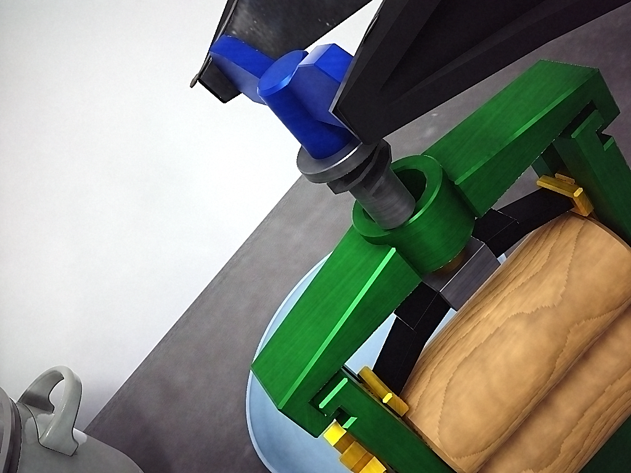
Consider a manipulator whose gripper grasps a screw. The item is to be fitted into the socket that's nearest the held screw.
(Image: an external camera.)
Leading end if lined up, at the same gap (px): (393, 192)
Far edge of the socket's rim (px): (382, 179)
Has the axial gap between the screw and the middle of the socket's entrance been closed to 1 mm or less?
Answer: Yes
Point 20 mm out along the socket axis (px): (354, 145)
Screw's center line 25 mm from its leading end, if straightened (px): (345, 153)
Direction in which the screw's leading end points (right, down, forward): [0.59, 0.62, 0.52]
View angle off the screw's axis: 55.2°
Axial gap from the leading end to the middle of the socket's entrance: 0.7 mm
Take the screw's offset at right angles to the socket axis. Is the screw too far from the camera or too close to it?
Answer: Too close to the camera, by 10.5 mm.
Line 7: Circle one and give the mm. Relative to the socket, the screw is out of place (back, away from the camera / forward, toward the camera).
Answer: Forward, toward the camera, 10.5 mm
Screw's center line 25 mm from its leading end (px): (346, 151)
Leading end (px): (399, 215)
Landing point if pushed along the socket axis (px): (400, 216)
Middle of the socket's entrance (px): (394, 193)
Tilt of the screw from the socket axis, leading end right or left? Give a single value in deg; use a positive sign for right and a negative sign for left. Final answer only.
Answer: -0.9
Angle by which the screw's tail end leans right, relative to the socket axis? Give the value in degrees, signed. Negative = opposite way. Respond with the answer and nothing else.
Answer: 0.9
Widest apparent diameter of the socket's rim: 71 px
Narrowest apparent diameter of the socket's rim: 39 px
